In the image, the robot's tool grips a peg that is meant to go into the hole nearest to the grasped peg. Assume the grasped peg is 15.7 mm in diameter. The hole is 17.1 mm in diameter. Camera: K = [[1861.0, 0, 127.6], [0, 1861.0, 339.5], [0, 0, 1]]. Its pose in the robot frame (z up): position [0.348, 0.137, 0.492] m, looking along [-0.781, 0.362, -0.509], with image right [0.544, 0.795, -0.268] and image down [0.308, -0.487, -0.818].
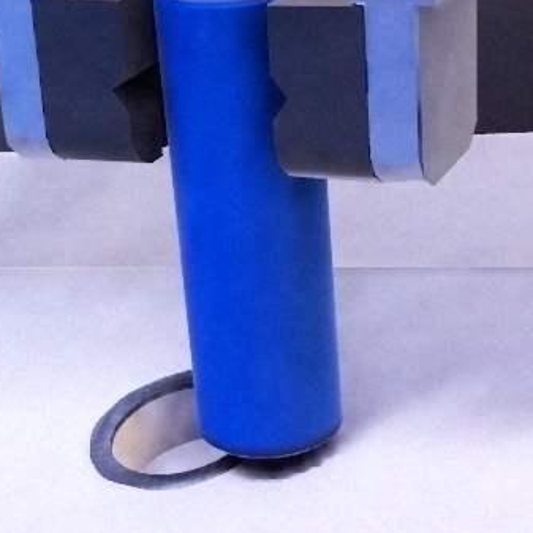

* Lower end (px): (270, 424)
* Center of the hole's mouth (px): (183, 426)
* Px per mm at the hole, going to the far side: 4.9
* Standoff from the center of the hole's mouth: 1.9 mm
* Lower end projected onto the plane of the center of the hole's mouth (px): (274, 438)
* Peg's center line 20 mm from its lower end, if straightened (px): (226, 270)
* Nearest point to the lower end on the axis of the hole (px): (179, 413)

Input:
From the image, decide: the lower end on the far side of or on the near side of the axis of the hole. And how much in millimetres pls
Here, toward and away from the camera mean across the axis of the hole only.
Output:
7.3 mm to the near side

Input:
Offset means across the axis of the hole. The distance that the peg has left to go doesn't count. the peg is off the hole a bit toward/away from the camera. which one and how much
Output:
toward, 7.3 mm

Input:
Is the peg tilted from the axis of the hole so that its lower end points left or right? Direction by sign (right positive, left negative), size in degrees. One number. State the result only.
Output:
-10

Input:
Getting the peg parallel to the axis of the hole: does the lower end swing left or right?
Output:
Right

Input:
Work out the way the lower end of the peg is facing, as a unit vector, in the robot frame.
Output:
[0.00, -0.19, -0.98]

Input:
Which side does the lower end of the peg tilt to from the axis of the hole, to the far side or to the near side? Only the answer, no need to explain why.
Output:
Near side

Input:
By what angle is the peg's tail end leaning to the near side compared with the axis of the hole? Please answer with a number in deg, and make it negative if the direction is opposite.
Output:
-5

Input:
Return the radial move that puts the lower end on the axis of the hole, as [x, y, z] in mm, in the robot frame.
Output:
[-10.8, -4.8, 0.0]
